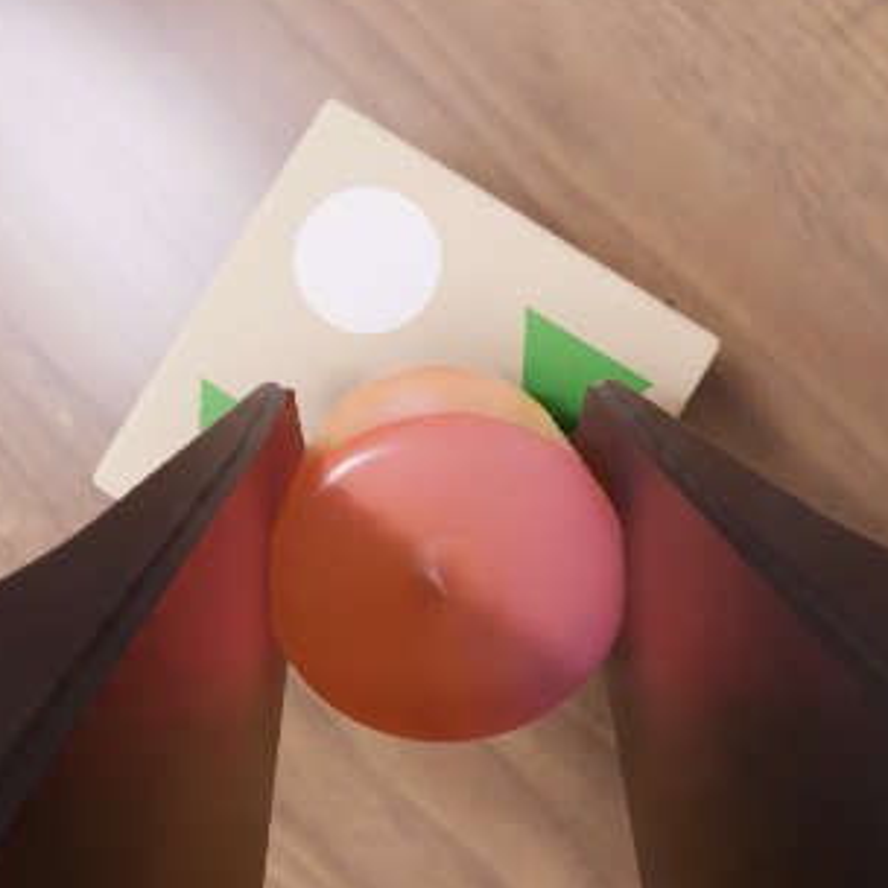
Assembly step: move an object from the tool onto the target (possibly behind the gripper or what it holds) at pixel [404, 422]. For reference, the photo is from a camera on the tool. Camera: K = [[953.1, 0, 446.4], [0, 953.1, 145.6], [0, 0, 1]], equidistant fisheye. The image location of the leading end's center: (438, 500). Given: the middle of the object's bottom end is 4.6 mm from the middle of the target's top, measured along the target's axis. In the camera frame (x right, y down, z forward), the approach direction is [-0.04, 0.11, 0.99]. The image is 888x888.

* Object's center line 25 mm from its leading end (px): (449, 593)
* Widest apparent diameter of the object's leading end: 279 px
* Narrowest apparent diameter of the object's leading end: 261 px
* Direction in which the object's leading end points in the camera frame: [-0.04, 0.09, 1.00]
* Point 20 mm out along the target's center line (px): (404, 466)
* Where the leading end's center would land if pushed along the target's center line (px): (436, 488)
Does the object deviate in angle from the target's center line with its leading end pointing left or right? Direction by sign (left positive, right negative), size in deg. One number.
0.0
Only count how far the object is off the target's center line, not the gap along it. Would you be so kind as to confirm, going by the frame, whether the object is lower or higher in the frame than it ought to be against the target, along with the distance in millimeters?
Lower, 7.0 mm
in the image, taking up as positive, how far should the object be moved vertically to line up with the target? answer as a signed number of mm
+7.0 mm
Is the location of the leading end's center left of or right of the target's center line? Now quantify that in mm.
Right, 3.2 mm
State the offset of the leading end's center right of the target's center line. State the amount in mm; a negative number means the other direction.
3.2
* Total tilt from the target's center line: 1.3 degrees
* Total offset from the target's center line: 7.7 mm
